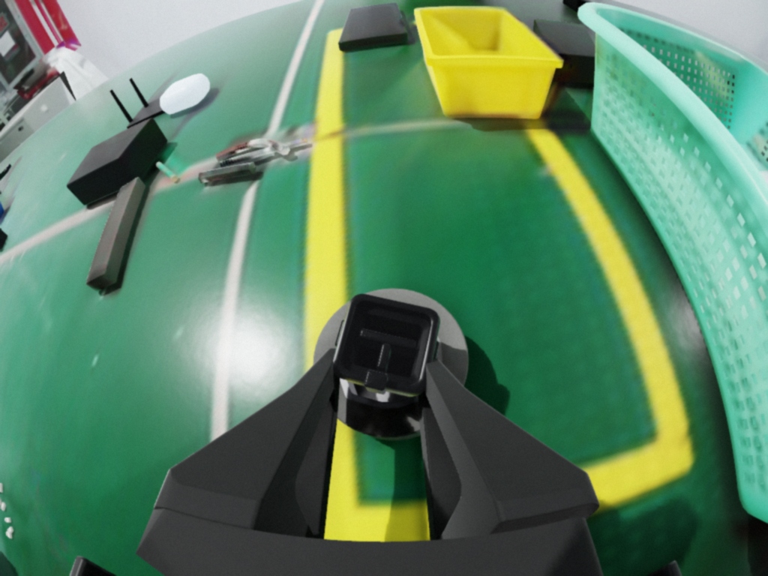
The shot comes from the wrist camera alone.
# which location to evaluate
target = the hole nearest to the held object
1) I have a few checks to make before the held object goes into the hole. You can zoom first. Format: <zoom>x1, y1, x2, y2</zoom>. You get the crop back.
<zoom>320, 270, 480, 430</zoom>
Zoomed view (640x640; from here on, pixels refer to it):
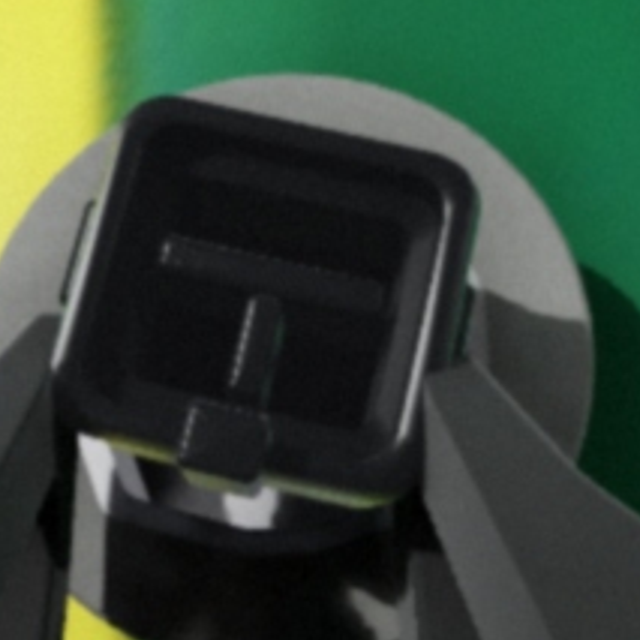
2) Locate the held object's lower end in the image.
(270, 348)
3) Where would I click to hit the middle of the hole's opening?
(275, 352)
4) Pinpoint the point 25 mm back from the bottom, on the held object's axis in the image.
(266, 282)
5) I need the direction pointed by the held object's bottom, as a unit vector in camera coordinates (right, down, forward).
[0.02, 0.39, 0.92]
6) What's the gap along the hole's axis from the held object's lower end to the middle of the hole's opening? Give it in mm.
4 mm
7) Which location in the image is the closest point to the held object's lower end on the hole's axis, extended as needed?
(271, 340)
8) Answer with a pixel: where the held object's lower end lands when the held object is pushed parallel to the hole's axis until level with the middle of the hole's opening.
(274, 359)
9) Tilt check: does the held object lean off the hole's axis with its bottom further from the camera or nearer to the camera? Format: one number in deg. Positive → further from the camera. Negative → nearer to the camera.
7
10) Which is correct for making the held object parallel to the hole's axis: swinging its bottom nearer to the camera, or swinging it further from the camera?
nearer
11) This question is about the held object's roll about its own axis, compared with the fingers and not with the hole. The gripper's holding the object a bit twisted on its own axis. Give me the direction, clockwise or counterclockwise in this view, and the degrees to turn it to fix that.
Counterclockwise, 13°
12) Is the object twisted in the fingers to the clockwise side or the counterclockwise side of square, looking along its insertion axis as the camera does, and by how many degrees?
the clockwise side, 13 degrees
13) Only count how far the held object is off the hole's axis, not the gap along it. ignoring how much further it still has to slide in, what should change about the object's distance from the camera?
make it farther
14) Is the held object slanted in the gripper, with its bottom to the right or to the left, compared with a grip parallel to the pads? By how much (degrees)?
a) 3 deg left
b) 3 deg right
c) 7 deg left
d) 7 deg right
b
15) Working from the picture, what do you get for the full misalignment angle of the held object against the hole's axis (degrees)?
7 deg
